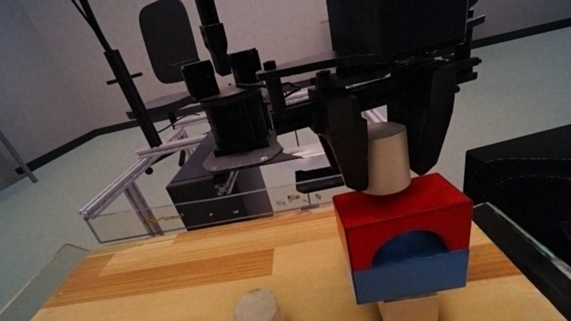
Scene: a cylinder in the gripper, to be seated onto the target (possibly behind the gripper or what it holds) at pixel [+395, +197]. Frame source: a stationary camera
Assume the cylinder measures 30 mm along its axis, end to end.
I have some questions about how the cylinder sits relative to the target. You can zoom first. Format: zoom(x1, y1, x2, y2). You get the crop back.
zoom(220, 20, 510, 310)
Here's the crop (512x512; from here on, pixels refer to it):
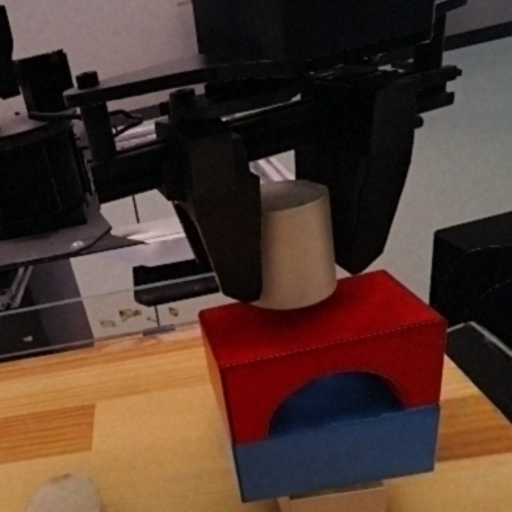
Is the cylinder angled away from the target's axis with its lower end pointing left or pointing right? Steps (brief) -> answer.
Lower end at (286, 286)
20 mm back along its center line: (277, 225)
If it were straight, that would be at (281, 227)
The difference has a component of 3.2 px left
At about 3.68 px/mm, that's 3.2 / 3.68 = 0.9 mm
Its back end leans asin(0.9 / 20) = 3° that way, so its lower end points right
So: Right
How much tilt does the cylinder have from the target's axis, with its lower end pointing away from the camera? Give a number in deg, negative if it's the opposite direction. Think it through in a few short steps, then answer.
Lower end at (286, 286)
20 mm back along its center line: (277, 225)
If it were straight, that would be at (281, 227)
The difference has a component of 2.6 px away from the camera
At about 1.53 px/mm, that's 2.6 / 1.53 = 1.7 mm
Its back end leans asin(1.7 / 20) = 5° that way, so its lower end points toward the camera
So: -5
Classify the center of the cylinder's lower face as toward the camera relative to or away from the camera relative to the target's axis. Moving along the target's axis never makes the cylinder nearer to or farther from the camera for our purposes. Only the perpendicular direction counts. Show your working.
Lower end at (286, 286), target at (309, 313)
Gap along the axis ≈ 4.3 mm
Pushed straight on, it lands at (287, 298)
Its miss has a component of 16.1 px away from the camera
Scale that way ≈ 1.95 px/mm
Offset = 16.1 / 1.95 = 8.3 mm
So: Away
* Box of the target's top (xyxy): [196, 266, 450, 369]
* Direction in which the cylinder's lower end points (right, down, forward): [0.24, 0.91, 0.34]
